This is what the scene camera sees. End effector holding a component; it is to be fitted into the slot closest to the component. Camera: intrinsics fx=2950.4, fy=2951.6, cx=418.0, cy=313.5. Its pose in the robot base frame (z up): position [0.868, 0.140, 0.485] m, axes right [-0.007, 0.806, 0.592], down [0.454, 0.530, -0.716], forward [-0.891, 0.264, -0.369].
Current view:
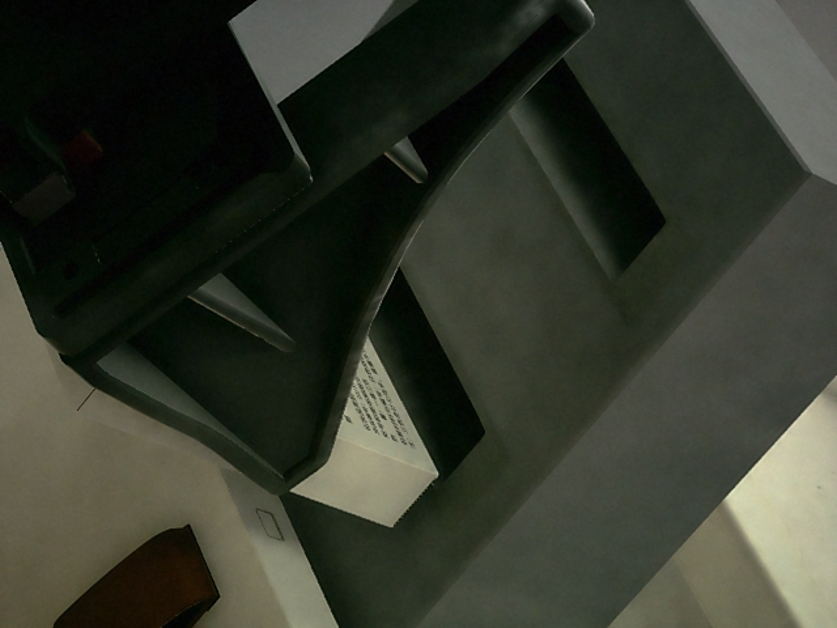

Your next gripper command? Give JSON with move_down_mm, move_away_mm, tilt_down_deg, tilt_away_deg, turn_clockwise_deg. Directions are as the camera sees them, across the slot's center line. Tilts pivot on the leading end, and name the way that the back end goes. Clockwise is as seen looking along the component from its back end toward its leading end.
{"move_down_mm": -10.5, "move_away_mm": -3.2, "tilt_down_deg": 1, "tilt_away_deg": 1, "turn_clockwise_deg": 0}
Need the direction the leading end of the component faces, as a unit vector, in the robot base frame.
[-0.43, 0.90, -0.03]
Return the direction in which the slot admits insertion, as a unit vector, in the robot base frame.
[-0.42, 0.91, 0.00]
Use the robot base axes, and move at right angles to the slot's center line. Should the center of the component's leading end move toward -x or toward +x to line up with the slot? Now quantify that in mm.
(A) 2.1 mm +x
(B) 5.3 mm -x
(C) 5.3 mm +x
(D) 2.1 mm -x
D
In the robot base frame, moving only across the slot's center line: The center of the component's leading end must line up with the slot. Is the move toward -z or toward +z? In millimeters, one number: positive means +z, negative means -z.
10.8
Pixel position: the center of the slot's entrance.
x=393, y=329
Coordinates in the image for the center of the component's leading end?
x=349, y=369
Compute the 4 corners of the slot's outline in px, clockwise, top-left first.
x=353, y=179, x=487, y=432, x=436, y=491, x=308, y=236
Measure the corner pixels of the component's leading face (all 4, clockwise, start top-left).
x=309, y=222, x=441, y=475, x=392, y=529, x=266, y=274
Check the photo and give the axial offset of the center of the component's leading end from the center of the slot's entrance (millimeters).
4.1
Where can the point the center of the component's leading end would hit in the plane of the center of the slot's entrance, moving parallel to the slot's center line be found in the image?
x=365, y=375
